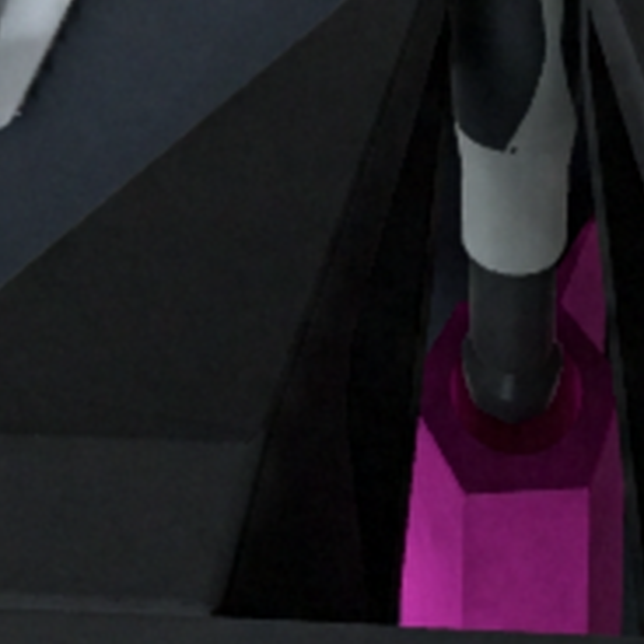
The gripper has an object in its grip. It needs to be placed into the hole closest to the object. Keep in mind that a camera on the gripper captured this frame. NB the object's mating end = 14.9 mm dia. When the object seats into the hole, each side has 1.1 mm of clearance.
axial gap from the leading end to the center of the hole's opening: 1 mm
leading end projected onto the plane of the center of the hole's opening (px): [511, 382]
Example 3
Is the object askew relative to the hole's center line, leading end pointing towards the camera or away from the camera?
towards
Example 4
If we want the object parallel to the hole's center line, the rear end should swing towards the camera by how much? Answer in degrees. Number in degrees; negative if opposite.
+4
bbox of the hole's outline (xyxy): [450, 324, 581, 455]
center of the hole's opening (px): [516, 384]
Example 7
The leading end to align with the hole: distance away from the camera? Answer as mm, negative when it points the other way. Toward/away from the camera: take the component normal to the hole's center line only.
0
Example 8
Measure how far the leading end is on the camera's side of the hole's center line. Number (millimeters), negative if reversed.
0
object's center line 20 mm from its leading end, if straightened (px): [514, 230]
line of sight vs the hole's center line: 44°
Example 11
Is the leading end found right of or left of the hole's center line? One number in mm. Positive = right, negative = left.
-1
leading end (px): [511, 378]
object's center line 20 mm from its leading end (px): [514, 222]
